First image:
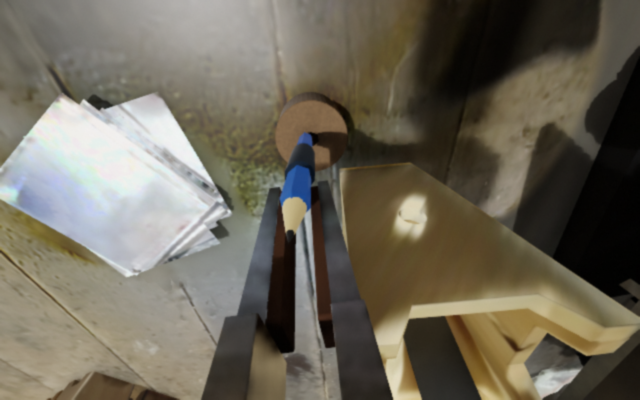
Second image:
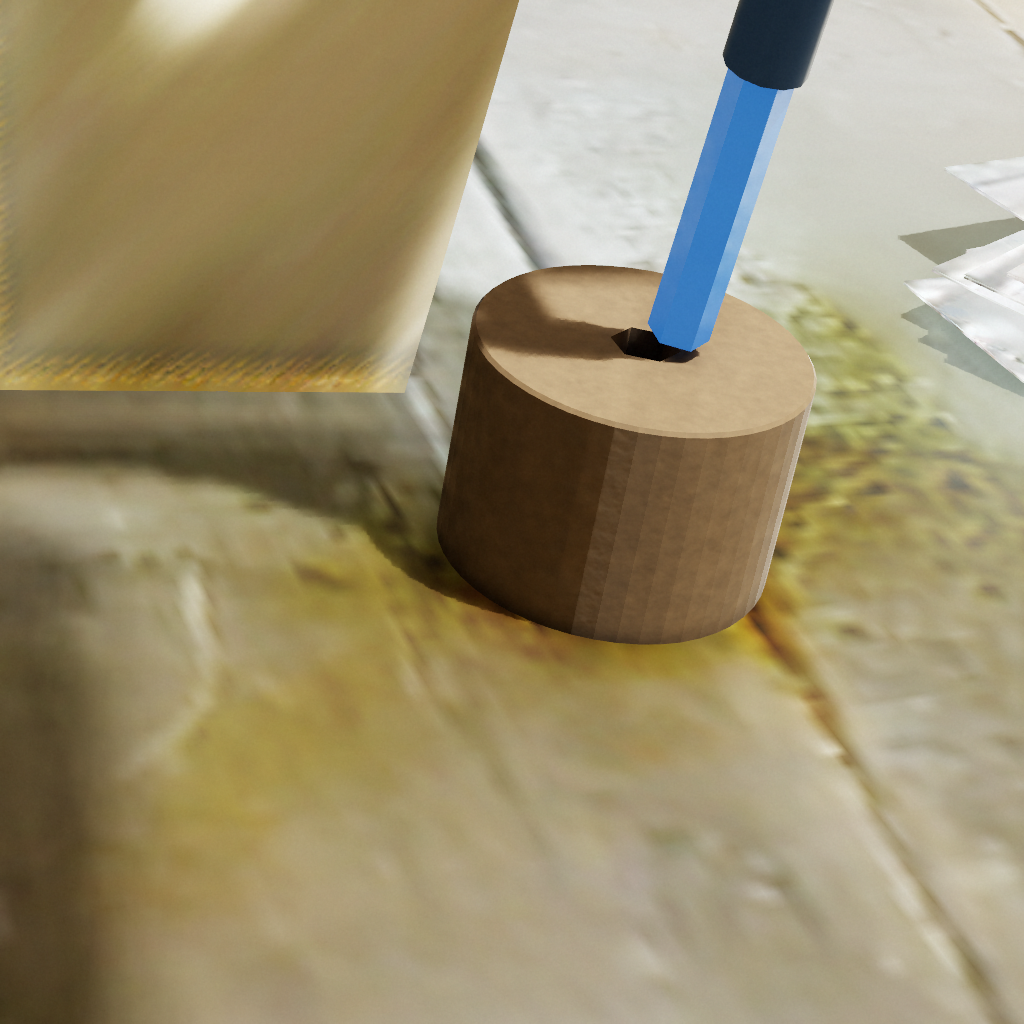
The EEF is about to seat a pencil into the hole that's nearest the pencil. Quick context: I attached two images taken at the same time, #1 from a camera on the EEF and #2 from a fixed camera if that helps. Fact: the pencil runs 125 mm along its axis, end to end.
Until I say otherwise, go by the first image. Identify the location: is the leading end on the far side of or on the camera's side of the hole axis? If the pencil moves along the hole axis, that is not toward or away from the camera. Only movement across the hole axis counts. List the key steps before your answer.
The first image: leading end at (305, 139), hole at (311, 139)
The second image: leading end at (678, 332), hole at (645, 344)
Let g be the gap along the axis, d the offset away from the first image's camera, and s the offset to the right in the first image
s ≈ -4.2 mm
In the first image it looks -0.3 mm out along the axis: 0.31 g + 0.95 d + 0.04 s = -0.3
In the second image it looks 2.7 mm out along the axis: 0.89 g + 0.42 d - 0.16 s = 2.7
Solving: g = 2.8 mm, d = -1.0 mm
=> camera's side
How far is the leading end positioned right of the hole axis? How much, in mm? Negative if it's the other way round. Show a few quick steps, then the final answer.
Leading end at (305, 139), hole at (311, 139)
Gap along the axis ≈ 2.8 mm
Pushed straight in, it lands at (305, 137)
Its miss has a component of 5.9 px left
Scale that way ≈ 1.42 px/mm
Offset = 5.9 / 1.42 = 4.2 mm
=> -4.2
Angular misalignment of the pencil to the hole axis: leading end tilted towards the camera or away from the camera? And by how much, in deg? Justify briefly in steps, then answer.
Leading end at (305, 139)
50 mm back along its center line: (302, 156)
If it were straight, that would be at (306, 170)
The difference has a component of 13.4 px towards the camera
At about 1.82 px/mm, that's 13.4 / 1.82 = 7.4 mm
Its back end leans asin(7.4 / 50) = 9° that way, so its leading end points away from the camera
=> away, 9°
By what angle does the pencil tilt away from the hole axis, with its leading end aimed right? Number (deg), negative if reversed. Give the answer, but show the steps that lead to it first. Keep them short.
Leading end at (305, 139)
50 mm back along its center line: (302, 156)
If it were straight, that would be at (306, 170)
The difference has a component of 2.6 px left
At about 1.97 px/mm, that's 2.6 / 1.97 = 1.3 mm
Its back end leans asin(1.3 / 50) = 1° that way, so its leading end points right
=> 1
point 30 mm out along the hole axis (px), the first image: (313, 155)
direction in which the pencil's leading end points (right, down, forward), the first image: [-0.03, -0.41, 0.91]
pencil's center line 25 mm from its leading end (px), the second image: (724, 189)
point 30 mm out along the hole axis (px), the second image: (686, 157)
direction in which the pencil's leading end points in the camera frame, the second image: [-0.22, 0.75, 0.62]
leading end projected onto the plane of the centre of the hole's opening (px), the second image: (674, 348)
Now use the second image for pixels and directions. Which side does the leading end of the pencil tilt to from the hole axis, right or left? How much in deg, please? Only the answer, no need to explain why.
left, 4°
